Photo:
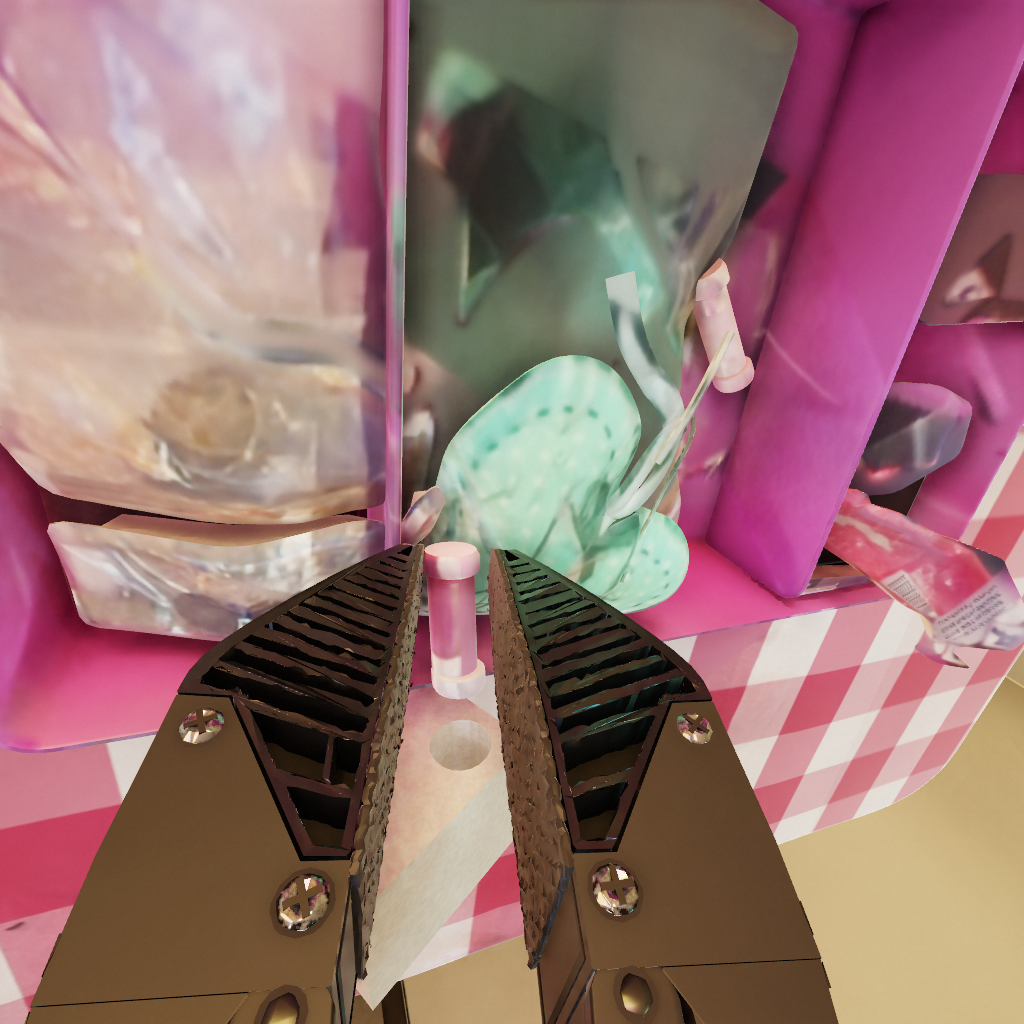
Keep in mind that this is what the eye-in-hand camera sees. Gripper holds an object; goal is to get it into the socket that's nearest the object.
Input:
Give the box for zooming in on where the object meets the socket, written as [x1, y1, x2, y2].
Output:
[290, 470, 660, 840]
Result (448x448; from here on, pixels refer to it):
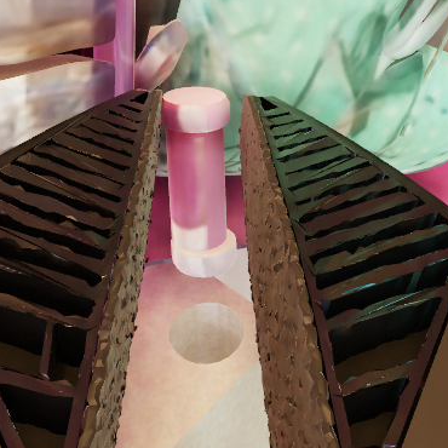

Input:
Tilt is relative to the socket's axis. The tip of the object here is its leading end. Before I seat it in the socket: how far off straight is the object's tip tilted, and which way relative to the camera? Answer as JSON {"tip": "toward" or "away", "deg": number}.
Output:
{"tip": "toward", "deg": 14}

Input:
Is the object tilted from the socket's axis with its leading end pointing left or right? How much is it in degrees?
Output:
Left, 1°

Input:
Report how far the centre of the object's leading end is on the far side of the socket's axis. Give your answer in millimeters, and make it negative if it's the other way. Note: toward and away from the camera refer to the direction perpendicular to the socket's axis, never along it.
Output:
0.4

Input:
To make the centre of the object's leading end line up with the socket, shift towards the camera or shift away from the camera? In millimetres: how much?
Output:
Towards, 0.4 mm
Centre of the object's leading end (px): (204, 261)
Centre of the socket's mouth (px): (206, 331)
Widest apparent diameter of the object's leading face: 64 px
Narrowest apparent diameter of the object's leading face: 35 px
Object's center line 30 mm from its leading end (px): (203, 115)
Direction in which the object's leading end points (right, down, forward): [-0.02, 0.97, 0.23]
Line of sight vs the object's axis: 58°
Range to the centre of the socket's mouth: 14.7 cm
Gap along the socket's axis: 19.5 mm
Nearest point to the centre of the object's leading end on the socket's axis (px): (204, 262)
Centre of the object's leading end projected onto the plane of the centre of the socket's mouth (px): (206, 330)
